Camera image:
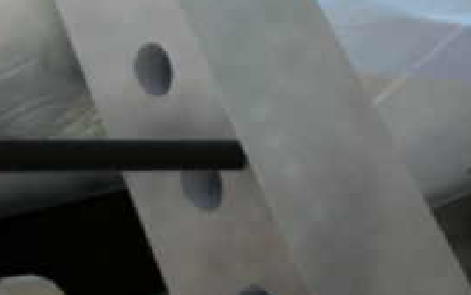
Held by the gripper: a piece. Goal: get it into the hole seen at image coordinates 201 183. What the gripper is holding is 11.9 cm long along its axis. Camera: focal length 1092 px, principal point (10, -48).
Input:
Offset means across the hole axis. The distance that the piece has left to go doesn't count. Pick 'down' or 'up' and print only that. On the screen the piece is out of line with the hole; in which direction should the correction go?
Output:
down
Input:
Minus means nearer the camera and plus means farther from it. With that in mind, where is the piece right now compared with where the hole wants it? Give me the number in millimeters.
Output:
-7.2 mm
